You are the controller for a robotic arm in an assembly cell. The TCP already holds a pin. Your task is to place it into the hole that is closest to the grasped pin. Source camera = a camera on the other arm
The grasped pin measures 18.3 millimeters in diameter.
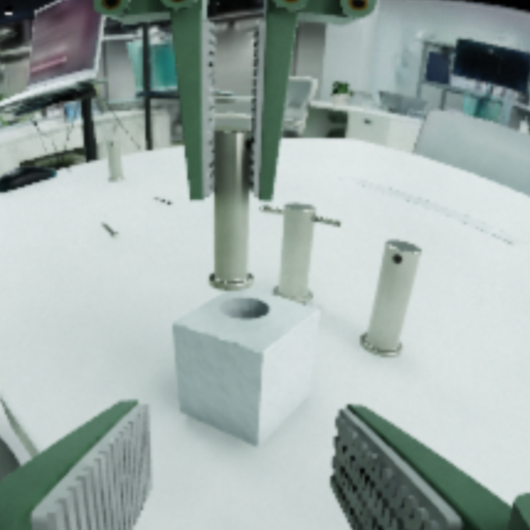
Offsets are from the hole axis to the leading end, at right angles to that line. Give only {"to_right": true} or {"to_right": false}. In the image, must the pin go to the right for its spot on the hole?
{"to_right": true}
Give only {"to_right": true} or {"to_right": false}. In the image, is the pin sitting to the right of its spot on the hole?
{"to_right": false}
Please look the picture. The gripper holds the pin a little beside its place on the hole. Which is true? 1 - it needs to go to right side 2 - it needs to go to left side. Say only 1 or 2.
1
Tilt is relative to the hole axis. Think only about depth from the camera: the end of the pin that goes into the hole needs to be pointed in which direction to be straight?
Away from the camera
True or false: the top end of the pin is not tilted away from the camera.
False
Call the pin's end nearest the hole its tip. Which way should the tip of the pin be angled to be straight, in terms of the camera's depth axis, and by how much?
Away from the camera, 3°
